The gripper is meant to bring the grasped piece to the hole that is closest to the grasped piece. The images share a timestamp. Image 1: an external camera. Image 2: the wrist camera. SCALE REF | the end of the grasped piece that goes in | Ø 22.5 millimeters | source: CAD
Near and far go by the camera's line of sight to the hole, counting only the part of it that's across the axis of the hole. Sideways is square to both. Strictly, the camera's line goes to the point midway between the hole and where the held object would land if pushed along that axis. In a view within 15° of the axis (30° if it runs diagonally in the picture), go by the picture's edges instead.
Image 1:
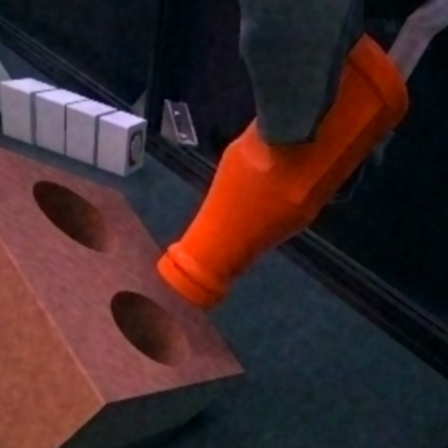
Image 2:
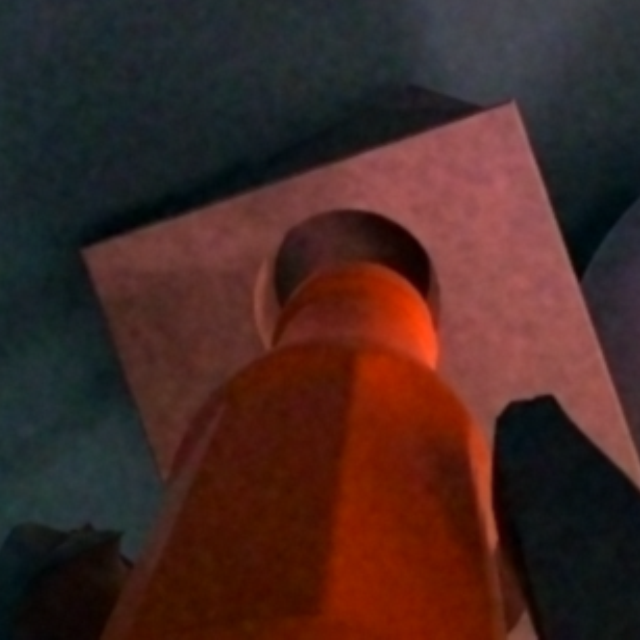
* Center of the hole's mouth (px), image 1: (152, 328)
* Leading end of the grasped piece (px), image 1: (185, 288)
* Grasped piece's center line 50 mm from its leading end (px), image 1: (303, 146)
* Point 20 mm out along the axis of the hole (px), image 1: (198, 285)
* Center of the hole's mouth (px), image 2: (347, 301)
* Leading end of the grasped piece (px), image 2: (356, 331)
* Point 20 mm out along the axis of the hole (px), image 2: (342, 331)
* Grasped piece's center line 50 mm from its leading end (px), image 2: (317, 601)
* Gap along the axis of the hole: 16.9 mm
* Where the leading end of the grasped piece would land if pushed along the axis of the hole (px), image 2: (359, 306)
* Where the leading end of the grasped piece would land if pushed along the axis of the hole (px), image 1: (147, 324)

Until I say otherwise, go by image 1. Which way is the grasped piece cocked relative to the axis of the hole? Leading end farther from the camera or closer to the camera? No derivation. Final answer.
Closer

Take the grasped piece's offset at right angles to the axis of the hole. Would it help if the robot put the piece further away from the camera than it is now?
Yes

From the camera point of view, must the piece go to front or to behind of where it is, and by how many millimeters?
To behind, 0.7 mm

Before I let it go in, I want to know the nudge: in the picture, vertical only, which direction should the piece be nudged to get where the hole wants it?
Down

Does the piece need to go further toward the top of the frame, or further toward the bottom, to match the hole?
Further toward the bottom

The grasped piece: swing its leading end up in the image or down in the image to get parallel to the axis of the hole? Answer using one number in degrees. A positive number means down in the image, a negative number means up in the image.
-6

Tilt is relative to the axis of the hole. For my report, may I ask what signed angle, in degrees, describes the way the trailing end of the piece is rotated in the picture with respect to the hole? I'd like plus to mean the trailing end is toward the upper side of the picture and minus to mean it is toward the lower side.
+6°

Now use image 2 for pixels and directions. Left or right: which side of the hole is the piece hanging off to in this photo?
right

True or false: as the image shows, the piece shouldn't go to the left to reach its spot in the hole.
False

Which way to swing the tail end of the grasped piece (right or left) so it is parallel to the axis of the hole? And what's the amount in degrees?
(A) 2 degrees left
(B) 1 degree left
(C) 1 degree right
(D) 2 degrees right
D

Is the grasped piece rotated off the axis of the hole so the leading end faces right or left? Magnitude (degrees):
Right, 2 degrees
